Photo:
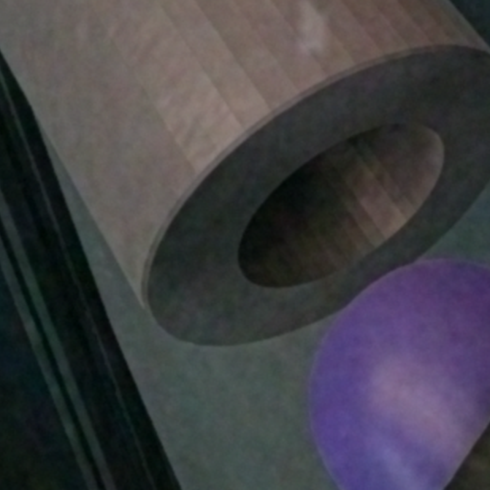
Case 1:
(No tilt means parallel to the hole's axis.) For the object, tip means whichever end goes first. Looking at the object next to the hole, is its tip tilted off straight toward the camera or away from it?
Its tip is tilted off toward the camera.

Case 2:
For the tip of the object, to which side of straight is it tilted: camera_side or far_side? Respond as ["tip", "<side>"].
["tip", "camera_side"]

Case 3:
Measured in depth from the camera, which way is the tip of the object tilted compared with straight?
Toward the camera

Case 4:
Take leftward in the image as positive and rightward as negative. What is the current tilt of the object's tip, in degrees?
9.7°

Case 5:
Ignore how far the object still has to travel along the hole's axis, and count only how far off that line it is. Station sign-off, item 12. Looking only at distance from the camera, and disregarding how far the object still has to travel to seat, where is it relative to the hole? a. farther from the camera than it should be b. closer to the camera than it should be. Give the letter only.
b

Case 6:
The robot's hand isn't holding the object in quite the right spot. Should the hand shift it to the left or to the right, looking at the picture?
It should shift it to the right.
